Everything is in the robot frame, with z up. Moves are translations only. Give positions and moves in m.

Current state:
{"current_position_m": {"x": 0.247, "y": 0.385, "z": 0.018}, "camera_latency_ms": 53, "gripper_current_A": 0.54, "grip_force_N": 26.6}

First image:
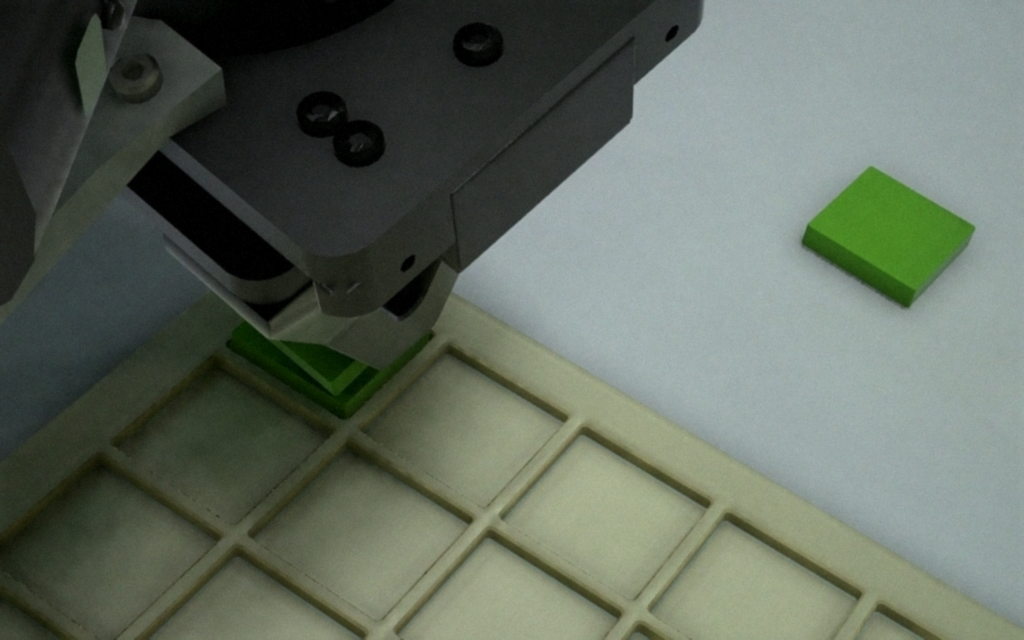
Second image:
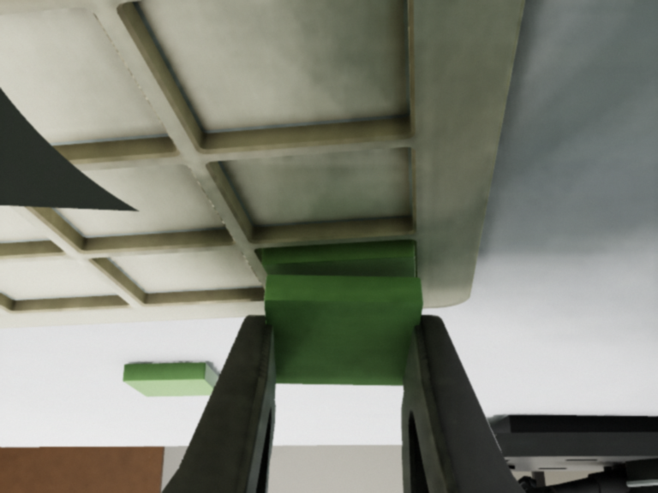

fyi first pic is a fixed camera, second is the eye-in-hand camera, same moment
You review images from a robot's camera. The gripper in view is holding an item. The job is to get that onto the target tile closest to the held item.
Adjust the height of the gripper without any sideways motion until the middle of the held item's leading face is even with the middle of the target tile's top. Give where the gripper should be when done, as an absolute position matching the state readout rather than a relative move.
{"x": 0.247, "y": 0.385, "z": 0.012}
